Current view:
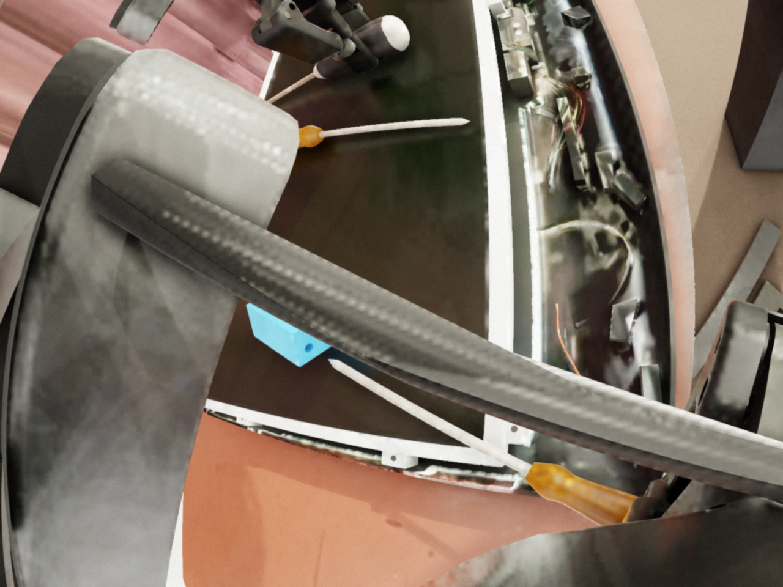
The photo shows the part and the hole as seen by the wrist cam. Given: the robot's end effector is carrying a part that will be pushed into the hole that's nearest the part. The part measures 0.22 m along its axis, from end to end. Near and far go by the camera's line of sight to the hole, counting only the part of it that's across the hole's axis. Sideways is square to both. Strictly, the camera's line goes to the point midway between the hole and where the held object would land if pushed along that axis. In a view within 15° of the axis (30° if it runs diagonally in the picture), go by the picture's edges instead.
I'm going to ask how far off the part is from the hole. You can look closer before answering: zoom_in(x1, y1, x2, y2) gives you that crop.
zoom_in(270, 320, 370, 420)
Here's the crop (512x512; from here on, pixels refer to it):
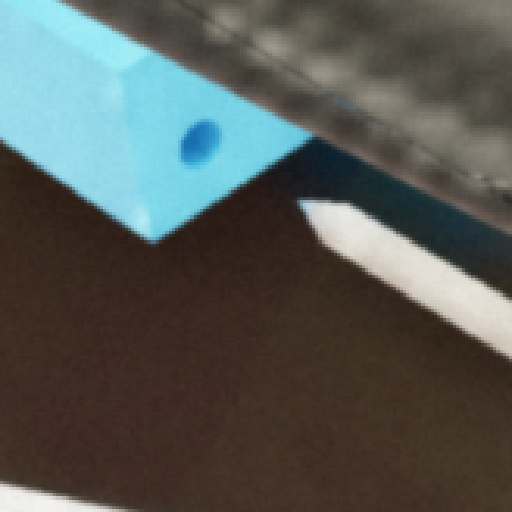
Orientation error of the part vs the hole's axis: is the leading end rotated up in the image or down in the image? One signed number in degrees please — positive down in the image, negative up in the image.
-1
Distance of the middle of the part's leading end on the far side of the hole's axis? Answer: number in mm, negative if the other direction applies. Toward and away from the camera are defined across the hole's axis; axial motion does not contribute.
7
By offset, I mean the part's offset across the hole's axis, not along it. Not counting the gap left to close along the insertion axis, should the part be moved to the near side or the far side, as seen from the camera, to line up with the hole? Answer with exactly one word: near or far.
near
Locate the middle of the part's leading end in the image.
[297, 199]
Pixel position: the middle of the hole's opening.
[200, 144]
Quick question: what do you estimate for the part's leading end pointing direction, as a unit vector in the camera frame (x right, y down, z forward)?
[-0.76, -0.30, 0.57]
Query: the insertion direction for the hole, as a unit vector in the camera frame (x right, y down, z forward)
[-0.77, -0.30, 0.56]
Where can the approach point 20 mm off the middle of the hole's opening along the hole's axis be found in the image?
[329, 221]
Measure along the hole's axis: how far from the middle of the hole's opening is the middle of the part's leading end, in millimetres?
10 mm
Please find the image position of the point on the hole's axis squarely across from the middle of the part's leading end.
[261, 181]
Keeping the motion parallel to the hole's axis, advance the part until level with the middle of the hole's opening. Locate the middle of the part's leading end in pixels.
[236, 163]
